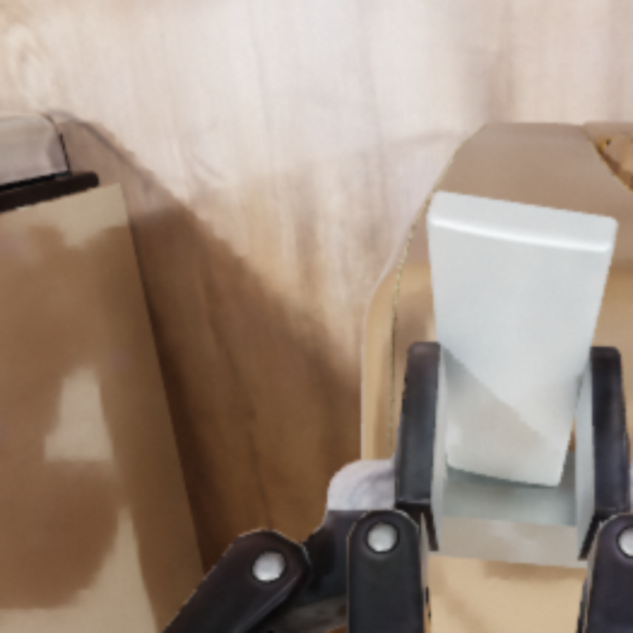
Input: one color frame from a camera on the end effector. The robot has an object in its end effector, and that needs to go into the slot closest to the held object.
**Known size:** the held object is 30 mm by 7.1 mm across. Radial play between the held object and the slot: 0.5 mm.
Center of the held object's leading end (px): (503, 468)
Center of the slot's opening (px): (501, 474)
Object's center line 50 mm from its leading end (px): (511, 361)
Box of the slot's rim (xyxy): [443, 457, 559, 488]
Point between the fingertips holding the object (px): (509, 374)
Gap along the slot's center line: 0.0036 m
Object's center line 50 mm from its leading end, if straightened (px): (510, 330)
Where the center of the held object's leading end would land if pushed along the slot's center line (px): (503, 476)
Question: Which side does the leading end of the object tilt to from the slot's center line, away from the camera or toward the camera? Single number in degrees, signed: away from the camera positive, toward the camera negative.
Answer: 9
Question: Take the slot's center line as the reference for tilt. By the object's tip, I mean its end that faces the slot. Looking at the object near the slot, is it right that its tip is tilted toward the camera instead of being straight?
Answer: No
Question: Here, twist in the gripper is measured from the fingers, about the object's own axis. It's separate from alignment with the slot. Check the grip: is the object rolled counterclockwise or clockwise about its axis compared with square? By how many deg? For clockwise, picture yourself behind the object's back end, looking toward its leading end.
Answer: Clockwise, 9 deg
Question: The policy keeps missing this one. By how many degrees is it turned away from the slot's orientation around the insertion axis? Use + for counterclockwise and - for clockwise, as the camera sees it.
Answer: -6°
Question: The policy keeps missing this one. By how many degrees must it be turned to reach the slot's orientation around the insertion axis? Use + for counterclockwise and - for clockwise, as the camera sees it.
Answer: 6°
